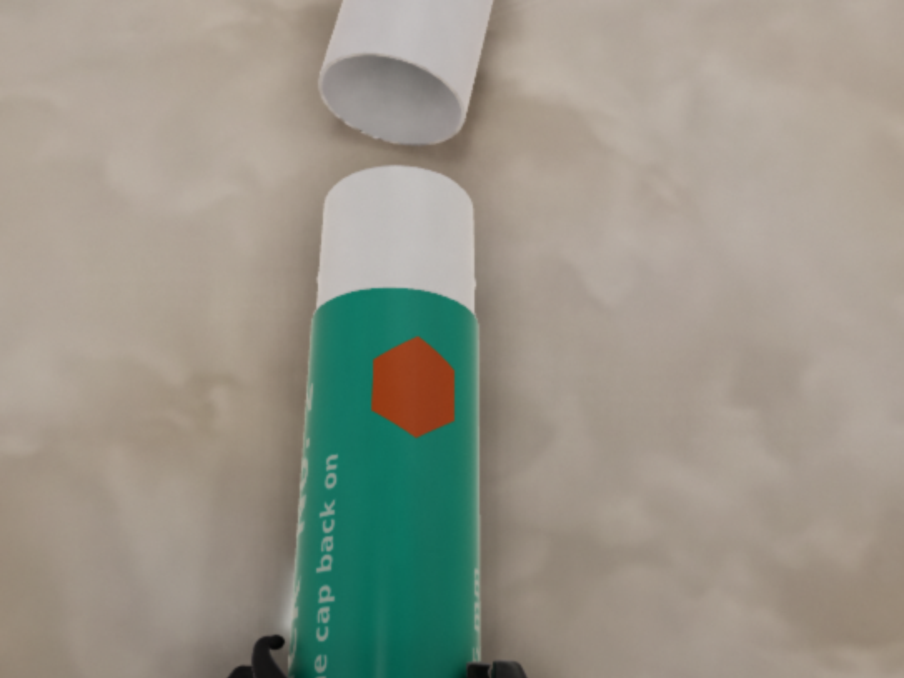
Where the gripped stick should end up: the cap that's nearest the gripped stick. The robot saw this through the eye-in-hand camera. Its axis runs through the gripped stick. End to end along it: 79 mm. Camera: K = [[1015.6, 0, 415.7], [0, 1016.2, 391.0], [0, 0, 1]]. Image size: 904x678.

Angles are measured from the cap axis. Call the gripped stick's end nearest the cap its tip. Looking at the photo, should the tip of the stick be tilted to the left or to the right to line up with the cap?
To the right.
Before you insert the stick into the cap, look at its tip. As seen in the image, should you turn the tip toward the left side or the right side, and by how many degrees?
The right side, 11 degrees
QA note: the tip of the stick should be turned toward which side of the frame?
Right
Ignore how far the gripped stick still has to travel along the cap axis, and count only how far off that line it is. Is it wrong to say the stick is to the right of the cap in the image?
No
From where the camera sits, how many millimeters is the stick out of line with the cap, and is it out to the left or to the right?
4.3 mm, to the right
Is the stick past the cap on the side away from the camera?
No
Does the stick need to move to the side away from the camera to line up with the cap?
Yes
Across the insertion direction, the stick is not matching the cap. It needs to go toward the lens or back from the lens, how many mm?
Back from the lens, 4.2 mm.
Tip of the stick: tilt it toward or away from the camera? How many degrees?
Toward, 7°
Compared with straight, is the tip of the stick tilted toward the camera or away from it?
The tip is tilted 7° away from the camera.
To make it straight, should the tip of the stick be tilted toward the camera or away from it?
The tip should be tilted 7° toward the camera.
